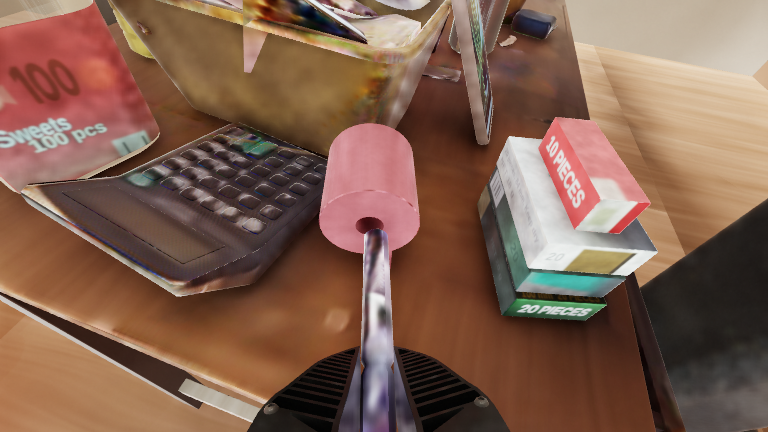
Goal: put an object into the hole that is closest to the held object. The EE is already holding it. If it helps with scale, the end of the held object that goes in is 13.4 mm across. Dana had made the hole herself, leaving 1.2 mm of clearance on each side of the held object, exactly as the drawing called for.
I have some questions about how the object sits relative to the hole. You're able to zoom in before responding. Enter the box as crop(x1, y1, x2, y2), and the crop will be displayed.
crop(320, 190, 440, 310)
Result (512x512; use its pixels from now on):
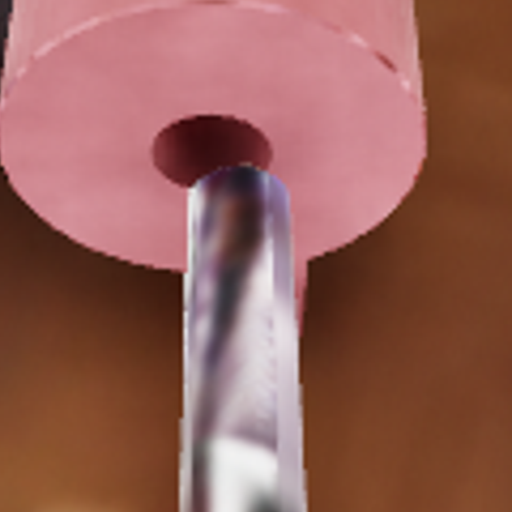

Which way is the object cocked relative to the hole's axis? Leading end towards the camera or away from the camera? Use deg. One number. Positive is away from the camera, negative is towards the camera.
1

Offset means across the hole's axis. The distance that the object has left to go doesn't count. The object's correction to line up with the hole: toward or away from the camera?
Toward

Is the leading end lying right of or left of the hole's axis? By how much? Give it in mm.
3.7 mm right

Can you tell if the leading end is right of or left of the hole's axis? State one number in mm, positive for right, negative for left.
3.7

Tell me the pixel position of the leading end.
(239, 184)

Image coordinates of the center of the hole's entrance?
(211, 154)

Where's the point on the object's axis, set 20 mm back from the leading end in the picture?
(240, 313)

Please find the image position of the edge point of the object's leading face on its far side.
(238, 209)

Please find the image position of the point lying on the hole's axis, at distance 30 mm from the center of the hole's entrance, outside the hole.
(206, 357)

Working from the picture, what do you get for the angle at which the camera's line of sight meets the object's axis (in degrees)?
51

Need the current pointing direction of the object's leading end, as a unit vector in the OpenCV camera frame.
[-0.02, -0.75, 0.66]

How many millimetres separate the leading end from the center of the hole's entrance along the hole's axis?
1.8 mm

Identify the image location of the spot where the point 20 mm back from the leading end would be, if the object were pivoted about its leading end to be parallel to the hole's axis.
(238, 315)

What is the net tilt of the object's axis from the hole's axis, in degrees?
1

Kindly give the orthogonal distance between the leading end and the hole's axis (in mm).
5.4
